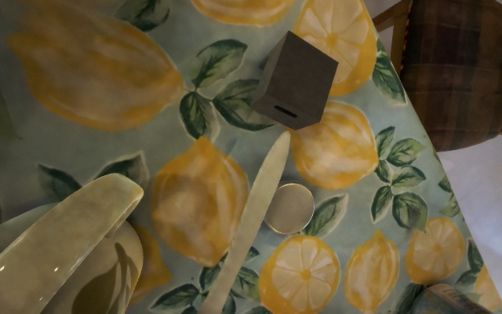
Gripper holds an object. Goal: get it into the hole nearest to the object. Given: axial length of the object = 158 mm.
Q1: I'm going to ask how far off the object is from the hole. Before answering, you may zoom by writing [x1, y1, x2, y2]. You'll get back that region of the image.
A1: [220, 100, 350, 230]
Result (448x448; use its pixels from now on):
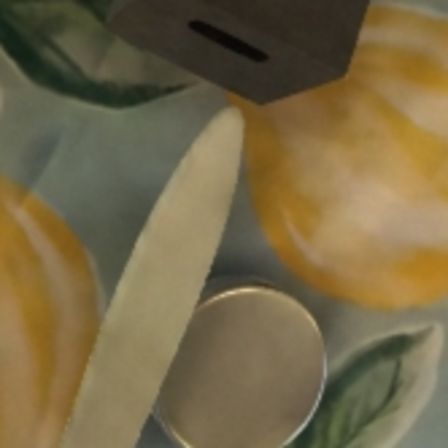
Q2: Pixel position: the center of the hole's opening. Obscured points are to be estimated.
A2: (228, 41)
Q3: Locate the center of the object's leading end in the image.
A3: (235, 106)
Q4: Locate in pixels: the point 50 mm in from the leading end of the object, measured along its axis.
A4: (107, 414)
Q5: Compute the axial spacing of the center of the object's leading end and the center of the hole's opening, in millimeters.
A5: 8 mm
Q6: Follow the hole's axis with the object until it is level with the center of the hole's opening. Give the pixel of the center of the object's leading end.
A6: (251, 60)
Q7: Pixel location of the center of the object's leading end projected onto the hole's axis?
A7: (212, 89)
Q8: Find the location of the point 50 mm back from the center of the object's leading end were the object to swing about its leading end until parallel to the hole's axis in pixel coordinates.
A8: (124, 436)
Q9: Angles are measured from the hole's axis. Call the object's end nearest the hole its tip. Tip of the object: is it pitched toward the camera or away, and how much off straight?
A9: Toward, 10°
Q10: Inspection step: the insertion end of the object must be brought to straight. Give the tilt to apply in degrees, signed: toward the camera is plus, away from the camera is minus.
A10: -10°
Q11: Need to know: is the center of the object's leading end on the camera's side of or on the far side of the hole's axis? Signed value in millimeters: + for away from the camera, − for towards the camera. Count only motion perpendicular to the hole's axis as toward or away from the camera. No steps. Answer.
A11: 4
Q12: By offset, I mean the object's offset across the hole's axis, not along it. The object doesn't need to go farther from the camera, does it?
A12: No, it doesn't.
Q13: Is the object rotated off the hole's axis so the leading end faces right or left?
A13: Right
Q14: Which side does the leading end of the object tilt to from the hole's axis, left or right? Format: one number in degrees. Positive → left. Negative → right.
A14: -4
